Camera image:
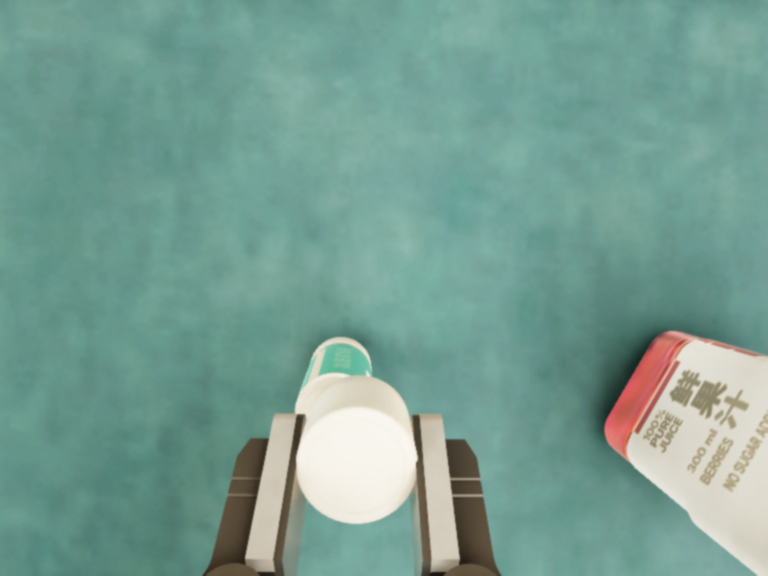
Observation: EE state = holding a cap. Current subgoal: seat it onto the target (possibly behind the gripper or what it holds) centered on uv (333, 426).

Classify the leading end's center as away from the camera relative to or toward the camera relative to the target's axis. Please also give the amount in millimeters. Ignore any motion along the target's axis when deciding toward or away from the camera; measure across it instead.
7.8 mm toward
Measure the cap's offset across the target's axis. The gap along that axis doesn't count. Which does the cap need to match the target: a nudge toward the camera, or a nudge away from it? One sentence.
It needs a nudge away from the camera.
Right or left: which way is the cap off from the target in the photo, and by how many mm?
Right, 6.6 mm
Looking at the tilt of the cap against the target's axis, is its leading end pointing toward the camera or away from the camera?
toward
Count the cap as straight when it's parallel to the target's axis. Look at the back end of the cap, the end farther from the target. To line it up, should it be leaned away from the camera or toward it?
Toward it
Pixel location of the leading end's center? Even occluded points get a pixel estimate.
(358, 425)
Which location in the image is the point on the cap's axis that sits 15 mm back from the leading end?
(357, 447)
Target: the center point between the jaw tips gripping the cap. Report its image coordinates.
(358, 463)
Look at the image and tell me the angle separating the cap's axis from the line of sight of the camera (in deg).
19
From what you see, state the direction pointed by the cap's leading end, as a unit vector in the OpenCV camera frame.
[-0.03, -0.12, 0.99]
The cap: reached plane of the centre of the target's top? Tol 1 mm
no
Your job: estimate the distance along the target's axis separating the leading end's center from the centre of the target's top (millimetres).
23.5
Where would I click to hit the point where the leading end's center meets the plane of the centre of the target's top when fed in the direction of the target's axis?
(358, 400)
